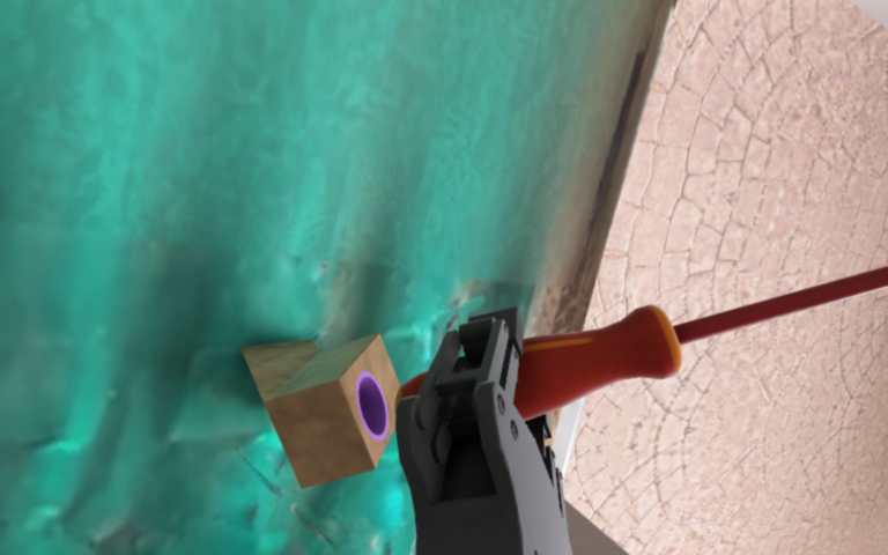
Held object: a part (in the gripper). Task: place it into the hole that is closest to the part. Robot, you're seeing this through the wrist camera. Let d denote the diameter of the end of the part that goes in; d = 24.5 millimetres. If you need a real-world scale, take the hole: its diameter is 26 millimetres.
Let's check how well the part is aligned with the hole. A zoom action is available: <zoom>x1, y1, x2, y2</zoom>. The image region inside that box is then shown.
<zoom>240, 55, 740, 555</zoom>
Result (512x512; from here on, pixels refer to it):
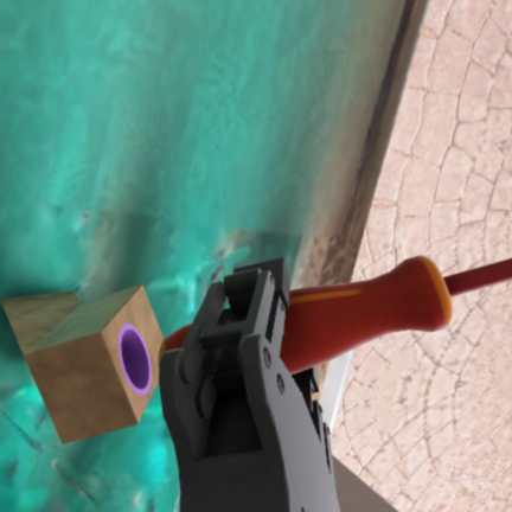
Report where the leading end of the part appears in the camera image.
(162, 367)
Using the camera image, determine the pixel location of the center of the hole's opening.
(135, 358)
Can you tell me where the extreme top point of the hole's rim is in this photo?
(128, 328)
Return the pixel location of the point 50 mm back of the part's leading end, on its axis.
(295, 329)
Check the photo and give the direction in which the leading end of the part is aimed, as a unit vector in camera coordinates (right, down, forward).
[-0.93, 0.31, 0.18]
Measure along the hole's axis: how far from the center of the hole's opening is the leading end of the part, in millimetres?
22.8 mm
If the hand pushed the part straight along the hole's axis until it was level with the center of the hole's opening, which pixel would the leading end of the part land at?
(106, 382)
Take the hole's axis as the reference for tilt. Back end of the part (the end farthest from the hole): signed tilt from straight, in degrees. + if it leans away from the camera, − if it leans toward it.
1.5°
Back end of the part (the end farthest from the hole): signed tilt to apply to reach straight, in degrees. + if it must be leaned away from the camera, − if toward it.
-1.5°
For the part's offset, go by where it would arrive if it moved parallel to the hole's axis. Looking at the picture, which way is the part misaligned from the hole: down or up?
Down
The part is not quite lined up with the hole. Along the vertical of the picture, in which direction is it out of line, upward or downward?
Downward
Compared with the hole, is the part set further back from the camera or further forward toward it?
Further forward
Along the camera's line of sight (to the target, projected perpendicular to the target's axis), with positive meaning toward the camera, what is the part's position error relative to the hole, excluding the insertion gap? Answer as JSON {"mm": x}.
{"mm": 31.3}
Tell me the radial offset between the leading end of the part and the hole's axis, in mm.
31.9 mm
